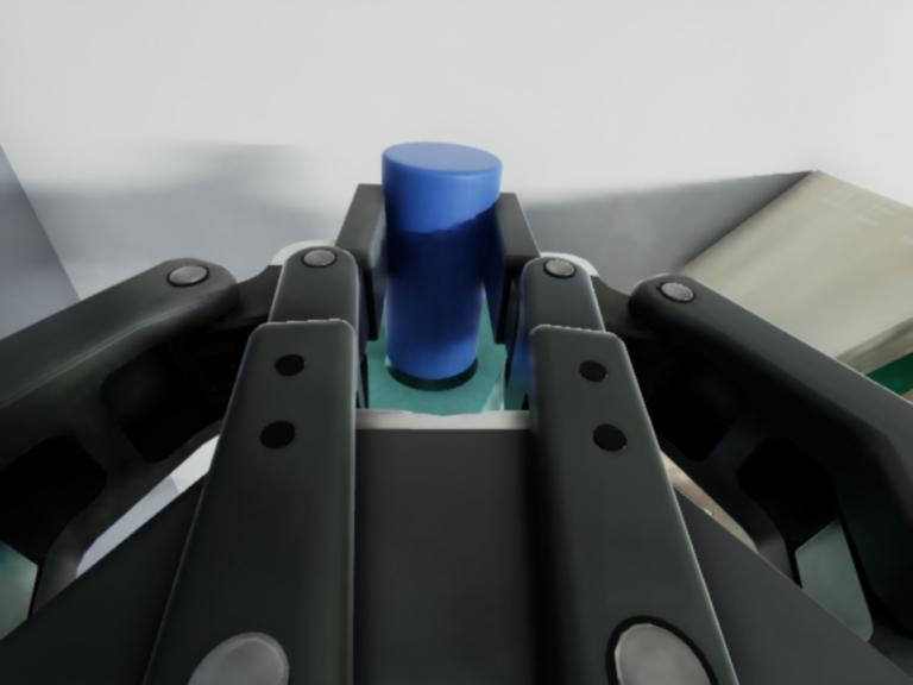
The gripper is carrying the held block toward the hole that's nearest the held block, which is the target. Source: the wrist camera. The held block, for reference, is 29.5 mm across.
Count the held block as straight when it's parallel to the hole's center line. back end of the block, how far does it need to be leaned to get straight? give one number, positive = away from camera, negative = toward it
+2°
